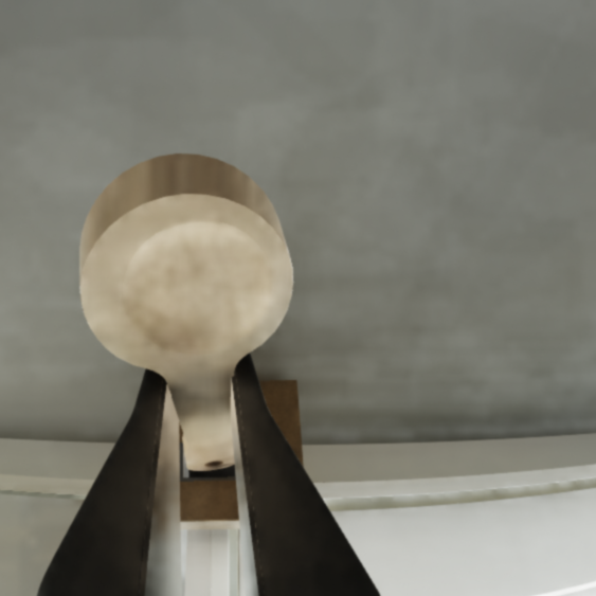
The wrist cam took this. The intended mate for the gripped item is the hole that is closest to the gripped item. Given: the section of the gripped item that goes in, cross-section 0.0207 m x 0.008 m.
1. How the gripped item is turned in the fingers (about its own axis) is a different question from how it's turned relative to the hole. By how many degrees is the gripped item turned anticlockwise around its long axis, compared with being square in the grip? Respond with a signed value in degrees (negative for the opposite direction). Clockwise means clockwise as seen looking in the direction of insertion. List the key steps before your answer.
Across its leading end, its midline runs from (200, 462) to (226, 458)
Square in the fingers, that would run from (199, 460) to (227, 459)
So it's rolled about 7° anticlockwise
So: 7
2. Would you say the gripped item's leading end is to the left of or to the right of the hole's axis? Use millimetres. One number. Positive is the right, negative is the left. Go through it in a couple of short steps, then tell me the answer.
Leading end at (213, 460), hole at (215, 460)
Gap along the axis ≈ 4.7 mm
Pushed straight in, it lands at (213, 462)
Its miss has a component of 1.5 px to the left
Scale that way ≈ 2.46 px/mm
Offset = 1.5 / 2.46 = 0.6 mm
So: -0.6
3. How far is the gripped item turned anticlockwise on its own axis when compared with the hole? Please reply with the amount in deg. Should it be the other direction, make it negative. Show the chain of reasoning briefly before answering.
Across its leading end, its midline runs from (200, 462) to (226, 458)
Matched to the hole, that would run from (199, 460) to (227, 459)
So it's rolled about 8° anticlockwise
So: 8
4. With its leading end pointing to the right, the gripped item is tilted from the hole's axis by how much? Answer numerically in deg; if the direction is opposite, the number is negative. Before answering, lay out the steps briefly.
Leading end at (213, 460)
50 mm back along its center line: (206, 421)
If it were straight, that would be at (208, 422)
The difference has a component of 1.9 px to the left
At about 3.3 px/mm, that's 1.9 / 3.3 = 0.6 mm
Its tail end leans asin(0.6 / 50) = 1° that way, so its leading end points to the right
So: 1
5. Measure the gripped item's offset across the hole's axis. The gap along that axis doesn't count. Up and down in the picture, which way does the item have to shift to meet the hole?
Up
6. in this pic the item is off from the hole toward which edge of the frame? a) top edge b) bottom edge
b
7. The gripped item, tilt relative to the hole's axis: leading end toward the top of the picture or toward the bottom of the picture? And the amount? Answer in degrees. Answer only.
0 degrees
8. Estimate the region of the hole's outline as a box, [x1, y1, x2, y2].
[183, 444, 248, 477]
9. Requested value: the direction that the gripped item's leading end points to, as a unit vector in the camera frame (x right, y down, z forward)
[0.02, 0.41, 0.91]
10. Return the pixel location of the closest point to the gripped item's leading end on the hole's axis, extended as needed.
(215, 458)
